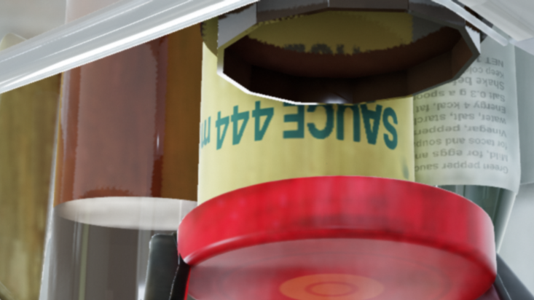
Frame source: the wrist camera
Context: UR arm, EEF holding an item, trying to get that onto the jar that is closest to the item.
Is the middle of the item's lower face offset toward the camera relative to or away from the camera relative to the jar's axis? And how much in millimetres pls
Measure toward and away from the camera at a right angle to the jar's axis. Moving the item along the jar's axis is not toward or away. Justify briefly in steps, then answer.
Leading end at (330, 238), jar at (342, 65)
Gap along the axis ≈ 39.3 mm
Pushed straight on, it lands at (329, 60)
Its miss has a component of 6.0 px toward the camera
Scale that way ≈ 1.66 px/mm
Offset = 6.0 / 1.66 = 3.6 mm
Answer: 3.6 mm toward
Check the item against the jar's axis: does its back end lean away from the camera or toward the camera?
Toward
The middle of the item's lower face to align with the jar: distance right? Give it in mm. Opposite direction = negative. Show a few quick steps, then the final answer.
Leading end at (330, 238), jar at (342, 65)
Gap along the axis ≈ 39.3 mm
Pushed straight on, it lands at (329, 60)
Its miss has a component of 13.5 px left
Scale that way ≈ 4.61 px/mm
Offset = 13.5 / 4.61 = 2.9 mm
Answer: 2.9
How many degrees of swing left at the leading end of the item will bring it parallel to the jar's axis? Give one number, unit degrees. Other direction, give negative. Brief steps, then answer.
Leading end at (330, 238)
10 mm back along its center line: (331, 284)
If it were straight, that would be at (330, 286)
The difference has a component of 0.7 px right
At about 4.94 px/mm, that's 0.7 / 4.94 = 0.1 mm
Its back end leans asin(0.1 / 10) = 1° that way, so its leading end points left
Answer: -1
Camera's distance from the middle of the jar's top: 17.5 cm
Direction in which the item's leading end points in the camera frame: [0.04, -0.93, 0.38]
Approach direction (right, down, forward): [0.02, -0.98, 0.18]
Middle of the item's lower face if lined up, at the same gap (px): (344, 240)
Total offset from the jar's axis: 4.7 mm
